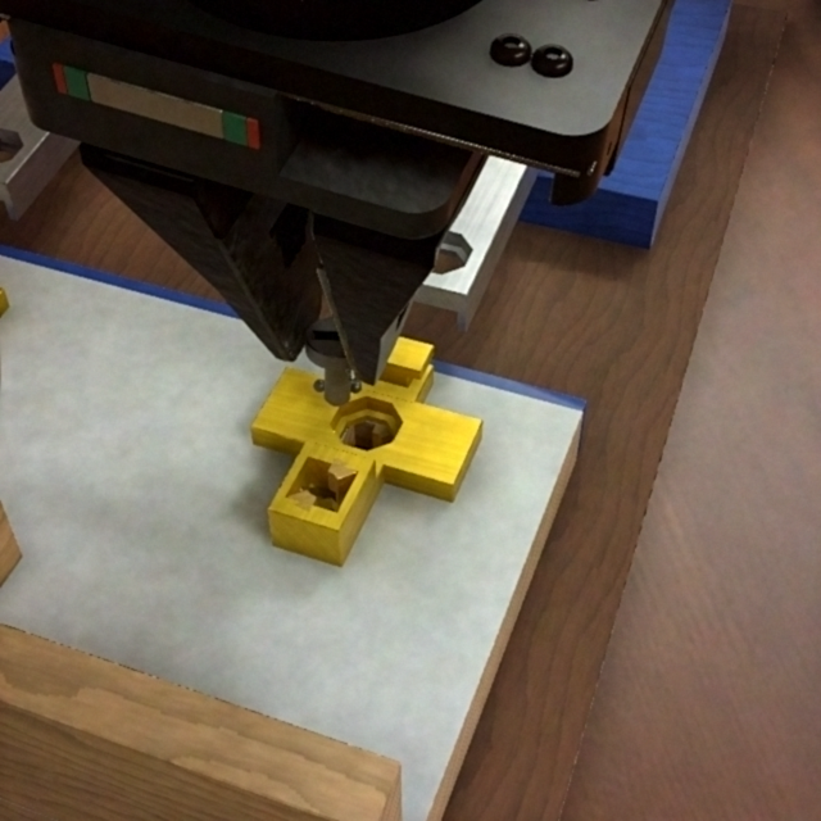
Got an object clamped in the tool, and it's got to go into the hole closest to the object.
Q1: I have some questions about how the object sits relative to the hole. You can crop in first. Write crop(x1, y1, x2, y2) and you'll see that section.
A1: crop(250, 310, 440, 500)
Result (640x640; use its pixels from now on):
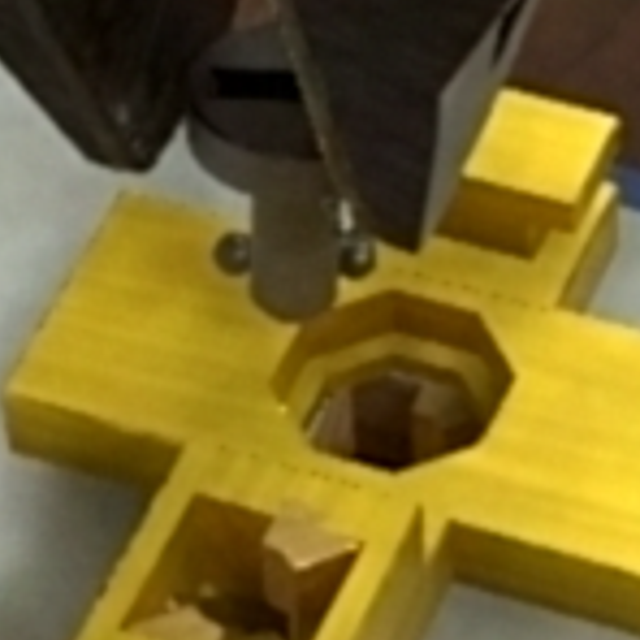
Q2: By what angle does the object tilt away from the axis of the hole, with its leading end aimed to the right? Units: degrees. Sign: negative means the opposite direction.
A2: -4
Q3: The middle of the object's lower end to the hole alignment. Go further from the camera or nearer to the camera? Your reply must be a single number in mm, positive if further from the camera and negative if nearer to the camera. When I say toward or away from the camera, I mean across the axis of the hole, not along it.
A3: -4
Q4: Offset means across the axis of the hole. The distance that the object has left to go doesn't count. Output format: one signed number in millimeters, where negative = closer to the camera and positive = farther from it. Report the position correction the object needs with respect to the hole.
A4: -4
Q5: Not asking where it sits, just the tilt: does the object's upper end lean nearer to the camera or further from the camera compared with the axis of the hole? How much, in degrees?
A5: Further, 7°
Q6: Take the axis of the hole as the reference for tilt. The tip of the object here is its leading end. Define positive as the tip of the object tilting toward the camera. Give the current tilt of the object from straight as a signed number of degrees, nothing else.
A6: 7
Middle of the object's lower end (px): (293, 307)
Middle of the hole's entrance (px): (392, 380)
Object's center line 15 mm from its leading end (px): (299, 127)
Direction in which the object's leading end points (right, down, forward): [-0.06, 0.76, 0.65]
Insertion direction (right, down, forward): [0.00, 0.67, 0.74]
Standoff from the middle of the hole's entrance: 3 mm
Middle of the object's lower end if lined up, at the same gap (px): (390, 345)
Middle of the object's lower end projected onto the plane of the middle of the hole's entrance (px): (295, 342)
